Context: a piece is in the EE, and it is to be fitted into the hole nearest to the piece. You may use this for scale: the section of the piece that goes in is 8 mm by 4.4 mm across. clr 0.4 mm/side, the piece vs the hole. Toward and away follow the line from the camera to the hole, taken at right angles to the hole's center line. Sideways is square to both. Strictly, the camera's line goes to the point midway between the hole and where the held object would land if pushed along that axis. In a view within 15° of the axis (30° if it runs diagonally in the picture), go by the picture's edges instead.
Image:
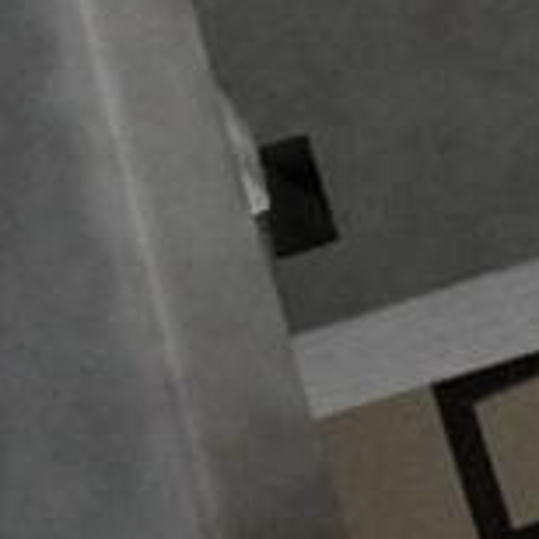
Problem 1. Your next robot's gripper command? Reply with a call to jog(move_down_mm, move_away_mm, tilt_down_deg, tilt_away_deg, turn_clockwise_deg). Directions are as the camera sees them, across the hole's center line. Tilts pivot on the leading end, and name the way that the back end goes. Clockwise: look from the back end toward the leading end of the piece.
jog(-0.4, 0.2, 3, -3, -1)
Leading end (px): (244, 173)
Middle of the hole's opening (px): (291, 196)
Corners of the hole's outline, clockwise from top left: (244, 152), (306, 131), (339, 240), (275, 261)
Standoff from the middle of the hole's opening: 11.9 mm
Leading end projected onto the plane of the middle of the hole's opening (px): (290, 201)
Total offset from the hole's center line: 0.5 mm
